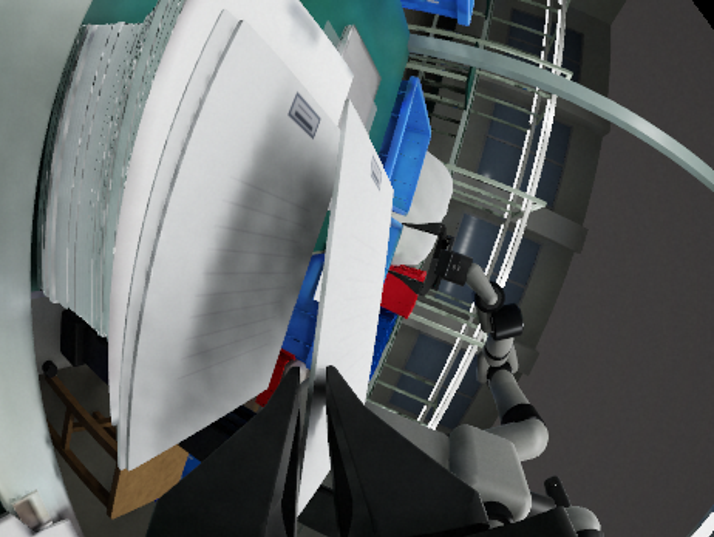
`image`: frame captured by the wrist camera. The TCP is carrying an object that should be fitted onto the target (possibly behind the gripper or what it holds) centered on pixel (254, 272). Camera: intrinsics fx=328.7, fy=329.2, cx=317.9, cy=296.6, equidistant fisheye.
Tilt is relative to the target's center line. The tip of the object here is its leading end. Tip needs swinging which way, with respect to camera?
Toward the camera.

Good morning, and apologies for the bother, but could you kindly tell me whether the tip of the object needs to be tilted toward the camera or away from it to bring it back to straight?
Toward

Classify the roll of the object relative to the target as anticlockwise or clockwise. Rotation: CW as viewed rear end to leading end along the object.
clockwise

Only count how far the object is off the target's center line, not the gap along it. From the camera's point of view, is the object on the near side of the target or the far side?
The far side.

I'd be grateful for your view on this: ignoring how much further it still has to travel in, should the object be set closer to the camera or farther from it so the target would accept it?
closer

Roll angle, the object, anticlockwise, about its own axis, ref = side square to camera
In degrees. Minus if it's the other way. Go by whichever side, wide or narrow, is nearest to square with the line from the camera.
6

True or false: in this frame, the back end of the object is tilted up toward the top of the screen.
True

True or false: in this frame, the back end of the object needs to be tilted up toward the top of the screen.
False

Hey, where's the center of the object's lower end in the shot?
(356, 314)

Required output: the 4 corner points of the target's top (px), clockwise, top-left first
(243, 17), (350, 144), (268, 388), (128, 473)

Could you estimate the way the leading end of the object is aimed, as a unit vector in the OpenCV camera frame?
[-0.93, -0.14, 0.34]

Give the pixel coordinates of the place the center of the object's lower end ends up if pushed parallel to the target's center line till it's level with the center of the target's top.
(285, 284)

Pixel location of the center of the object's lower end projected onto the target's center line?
(340, 309)
